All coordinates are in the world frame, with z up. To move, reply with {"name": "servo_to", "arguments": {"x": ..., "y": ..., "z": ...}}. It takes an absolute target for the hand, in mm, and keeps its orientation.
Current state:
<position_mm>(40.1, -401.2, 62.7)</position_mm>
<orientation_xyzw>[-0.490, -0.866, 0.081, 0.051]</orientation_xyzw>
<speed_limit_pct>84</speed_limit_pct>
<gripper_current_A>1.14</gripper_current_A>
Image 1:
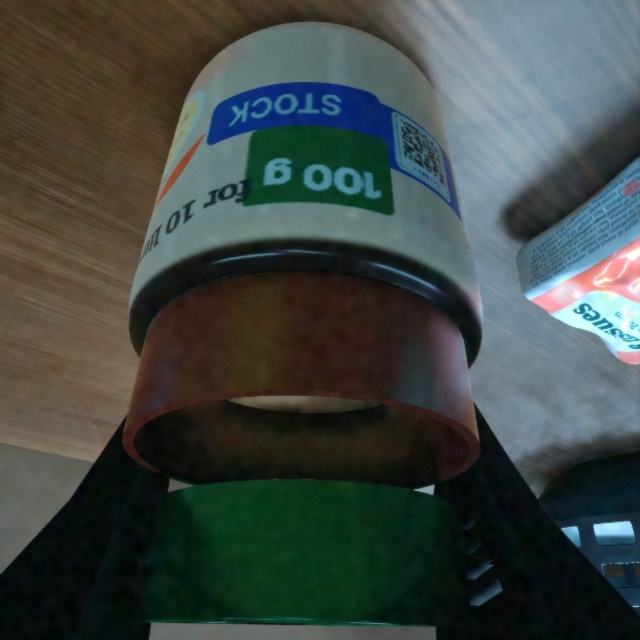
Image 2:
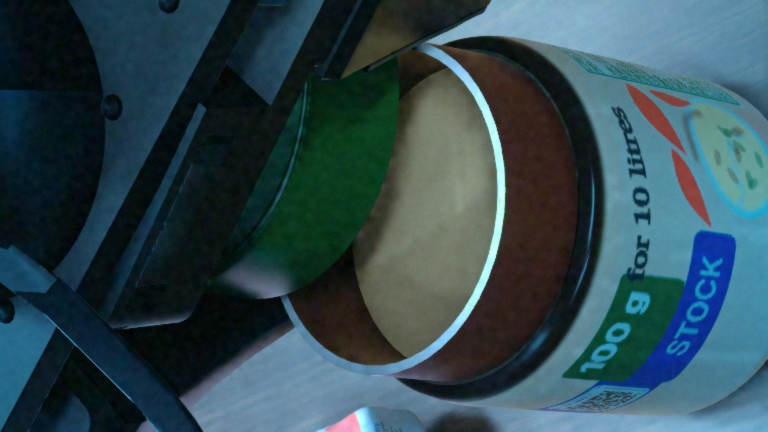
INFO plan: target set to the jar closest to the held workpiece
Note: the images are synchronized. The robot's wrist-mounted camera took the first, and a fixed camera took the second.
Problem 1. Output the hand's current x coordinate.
40.1 mm

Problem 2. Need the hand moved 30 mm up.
{"name": "servo_to", "arguments": {"x": 40.1, "y": -401.2, "z": 92.7}}

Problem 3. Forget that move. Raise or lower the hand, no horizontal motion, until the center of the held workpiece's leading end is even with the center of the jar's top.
{"name": "servo_to", "arguments": {"x": 40.1, "y": -401.2, "z": 59.5}}
